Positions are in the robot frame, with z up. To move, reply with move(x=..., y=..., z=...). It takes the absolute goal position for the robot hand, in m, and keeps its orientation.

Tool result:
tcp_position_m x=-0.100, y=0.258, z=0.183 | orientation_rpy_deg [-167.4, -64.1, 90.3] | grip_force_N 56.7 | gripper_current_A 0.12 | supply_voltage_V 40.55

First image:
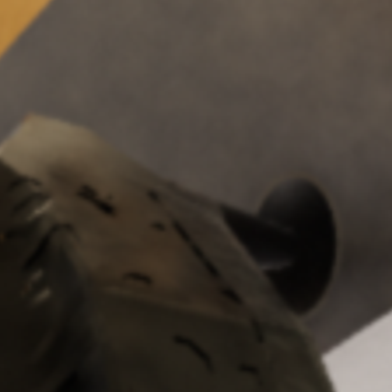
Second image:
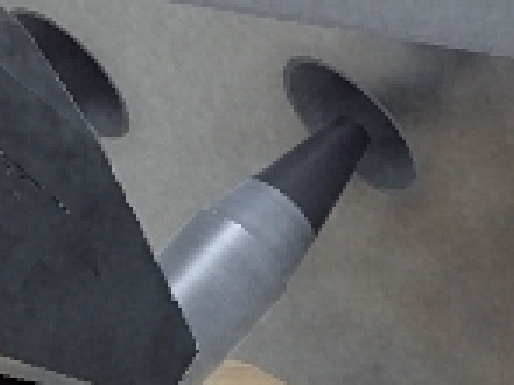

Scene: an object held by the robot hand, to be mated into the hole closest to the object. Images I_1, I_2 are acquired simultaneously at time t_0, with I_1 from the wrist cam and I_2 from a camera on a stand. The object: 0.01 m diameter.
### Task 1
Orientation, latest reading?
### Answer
[-167.4, -64.1, 90.3]
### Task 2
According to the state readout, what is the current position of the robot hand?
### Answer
x=-0.100, y=0.258, z=0.183
